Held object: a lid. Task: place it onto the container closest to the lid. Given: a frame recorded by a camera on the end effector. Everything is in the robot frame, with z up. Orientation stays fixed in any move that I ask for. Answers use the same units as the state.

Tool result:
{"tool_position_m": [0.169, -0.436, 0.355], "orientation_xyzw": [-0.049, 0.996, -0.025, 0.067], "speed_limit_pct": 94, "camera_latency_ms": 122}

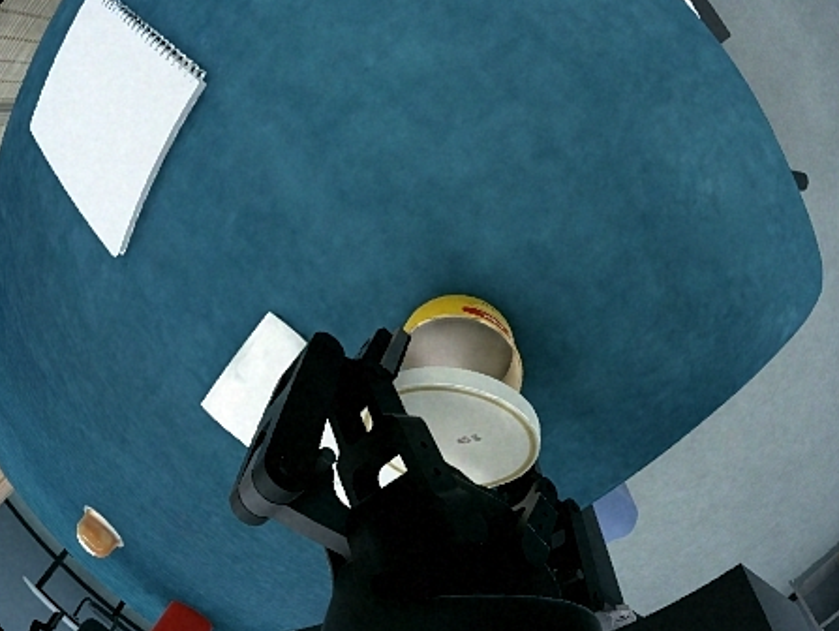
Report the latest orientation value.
[-0.049, 0.996, -0.025, 0.067]
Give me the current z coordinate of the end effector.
0.355 m
